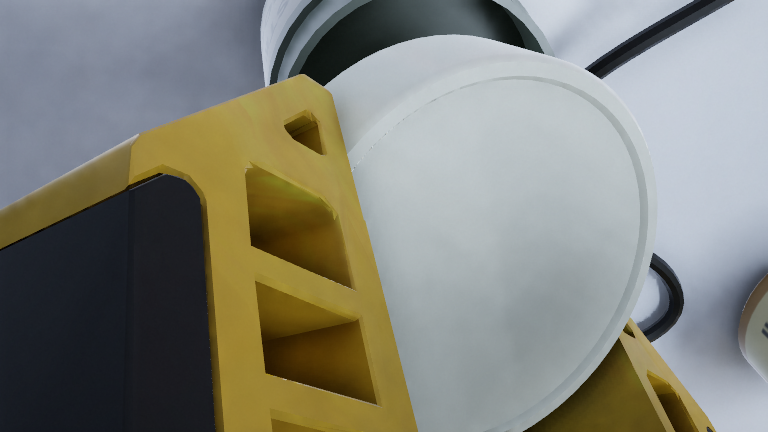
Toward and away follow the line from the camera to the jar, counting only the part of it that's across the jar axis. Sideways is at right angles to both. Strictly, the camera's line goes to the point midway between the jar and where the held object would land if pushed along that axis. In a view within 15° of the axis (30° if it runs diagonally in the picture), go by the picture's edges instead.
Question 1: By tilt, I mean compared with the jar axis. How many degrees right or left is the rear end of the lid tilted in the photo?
17° right.
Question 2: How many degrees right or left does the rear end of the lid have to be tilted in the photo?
17° left.
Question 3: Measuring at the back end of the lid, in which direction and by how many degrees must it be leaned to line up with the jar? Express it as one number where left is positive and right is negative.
+17°
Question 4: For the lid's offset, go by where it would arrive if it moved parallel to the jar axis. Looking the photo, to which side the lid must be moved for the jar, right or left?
Right
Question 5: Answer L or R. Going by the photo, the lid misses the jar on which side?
L
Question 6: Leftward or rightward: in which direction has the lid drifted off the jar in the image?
Leftward
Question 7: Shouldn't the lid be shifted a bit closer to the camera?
Yes
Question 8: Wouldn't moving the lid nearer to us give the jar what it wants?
Yes
